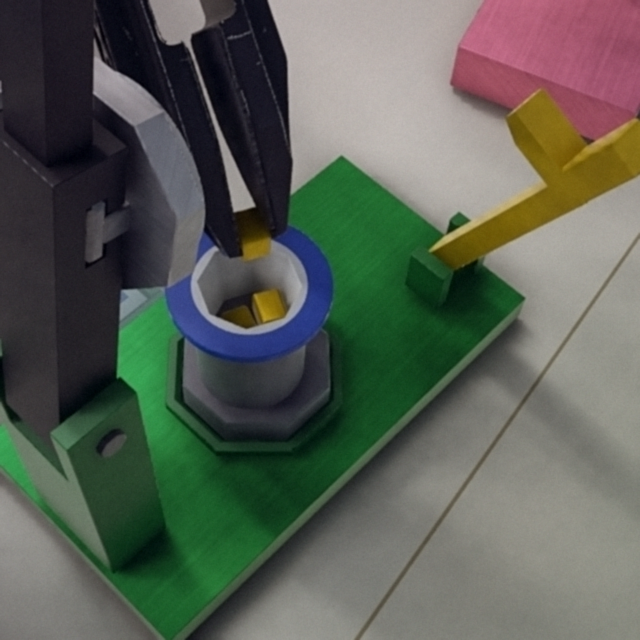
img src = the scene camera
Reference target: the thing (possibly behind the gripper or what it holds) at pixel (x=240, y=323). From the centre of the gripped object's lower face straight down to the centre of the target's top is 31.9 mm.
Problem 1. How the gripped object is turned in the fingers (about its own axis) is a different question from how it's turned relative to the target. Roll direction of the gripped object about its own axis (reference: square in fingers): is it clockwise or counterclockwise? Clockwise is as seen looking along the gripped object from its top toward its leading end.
Clockwise
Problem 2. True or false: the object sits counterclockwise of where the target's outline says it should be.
False.
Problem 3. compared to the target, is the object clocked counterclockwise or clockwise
clockwise
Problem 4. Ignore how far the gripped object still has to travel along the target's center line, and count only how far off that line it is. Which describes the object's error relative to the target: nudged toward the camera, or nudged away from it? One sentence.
It's nudged away from the camera.
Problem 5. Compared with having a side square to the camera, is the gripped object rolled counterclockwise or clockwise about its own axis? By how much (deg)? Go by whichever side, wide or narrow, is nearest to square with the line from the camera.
Counterclockwise, 18°
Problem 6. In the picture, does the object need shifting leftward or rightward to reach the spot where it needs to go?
It needs shifting leftward.
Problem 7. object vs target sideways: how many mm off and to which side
3.1 mm, right
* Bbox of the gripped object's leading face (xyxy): [228, 221, 272, 264]
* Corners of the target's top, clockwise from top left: (219, 312), (245, 302), (262, 333), (235, 344)
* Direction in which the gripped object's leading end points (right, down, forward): [-0.05, 0.50, 0.86]
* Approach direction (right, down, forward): [-0.05, 0.51, 0.86]
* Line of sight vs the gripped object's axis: 34°
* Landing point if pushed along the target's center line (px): (251, 308)
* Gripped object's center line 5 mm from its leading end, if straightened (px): (249, 231)
